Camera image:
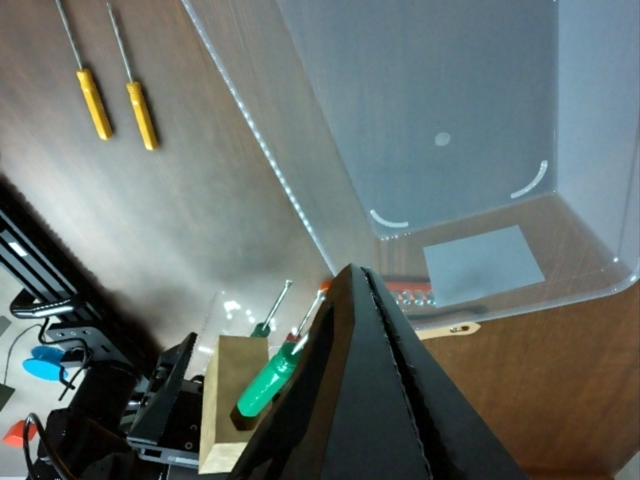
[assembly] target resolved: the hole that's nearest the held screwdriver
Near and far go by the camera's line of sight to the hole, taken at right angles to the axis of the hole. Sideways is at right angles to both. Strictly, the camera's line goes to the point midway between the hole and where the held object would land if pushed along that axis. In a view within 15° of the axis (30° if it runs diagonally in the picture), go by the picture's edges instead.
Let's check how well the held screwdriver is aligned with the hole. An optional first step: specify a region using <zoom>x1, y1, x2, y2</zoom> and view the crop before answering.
<zoom>190, 340, 310, 460</zoom>
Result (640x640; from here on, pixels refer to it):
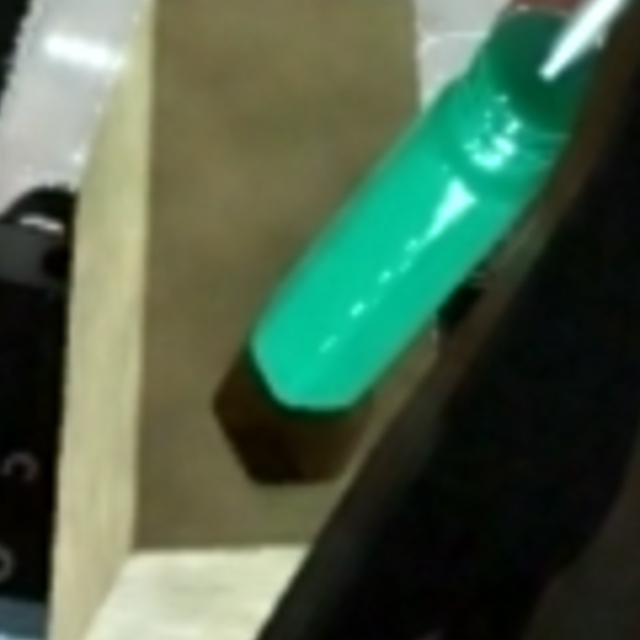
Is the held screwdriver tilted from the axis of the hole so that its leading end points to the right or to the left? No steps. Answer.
Left
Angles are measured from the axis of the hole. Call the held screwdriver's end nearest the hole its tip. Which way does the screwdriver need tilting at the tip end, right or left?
Right
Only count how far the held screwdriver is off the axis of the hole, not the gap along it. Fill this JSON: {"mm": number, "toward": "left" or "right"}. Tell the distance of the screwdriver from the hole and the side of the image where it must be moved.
{"mm": 1.3, "toward": "right"}
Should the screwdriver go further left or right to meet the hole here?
right
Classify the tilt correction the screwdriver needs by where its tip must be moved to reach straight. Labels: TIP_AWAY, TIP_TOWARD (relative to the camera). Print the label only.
TIP_AWAY
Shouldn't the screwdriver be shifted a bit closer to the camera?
No
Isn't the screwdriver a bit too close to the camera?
Yes
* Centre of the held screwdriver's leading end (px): [306, 355]
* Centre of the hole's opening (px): [295, 402]
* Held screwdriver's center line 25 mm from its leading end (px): [413, 229]
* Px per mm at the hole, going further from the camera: 10.8
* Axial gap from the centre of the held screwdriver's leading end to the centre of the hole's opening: 14.4 mm
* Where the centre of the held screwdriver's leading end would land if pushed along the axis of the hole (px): [270, 416]
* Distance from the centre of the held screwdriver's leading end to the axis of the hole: 2.6 mm
